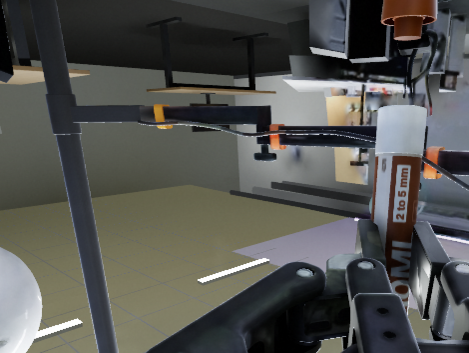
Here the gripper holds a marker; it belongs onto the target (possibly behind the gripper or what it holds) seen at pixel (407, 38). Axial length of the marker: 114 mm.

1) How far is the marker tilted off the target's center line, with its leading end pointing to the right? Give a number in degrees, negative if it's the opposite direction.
0.8

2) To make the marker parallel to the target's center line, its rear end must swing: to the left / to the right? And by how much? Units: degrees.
0.8° right

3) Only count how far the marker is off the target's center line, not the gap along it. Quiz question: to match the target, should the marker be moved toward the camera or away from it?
Toward it

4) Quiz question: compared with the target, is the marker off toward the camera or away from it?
Away from it

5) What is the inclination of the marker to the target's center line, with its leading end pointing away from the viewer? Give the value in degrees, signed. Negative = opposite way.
9.7

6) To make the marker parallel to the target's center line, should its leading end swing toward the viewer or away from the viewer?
Toward

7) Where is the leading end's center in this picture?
(402, 109)

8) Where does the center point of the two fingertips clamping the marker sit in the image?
(389, 243)

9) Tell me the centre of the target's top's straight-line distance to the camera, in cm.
17.1 cm

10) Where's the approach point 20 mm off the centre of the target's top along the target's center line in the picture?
(403, 100)

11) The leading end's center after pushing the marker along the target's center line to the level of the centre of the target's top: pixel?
(407, 40)

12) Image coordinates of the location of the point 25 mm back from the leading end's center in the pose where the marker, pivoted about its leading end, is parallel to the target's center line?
(397, 177)
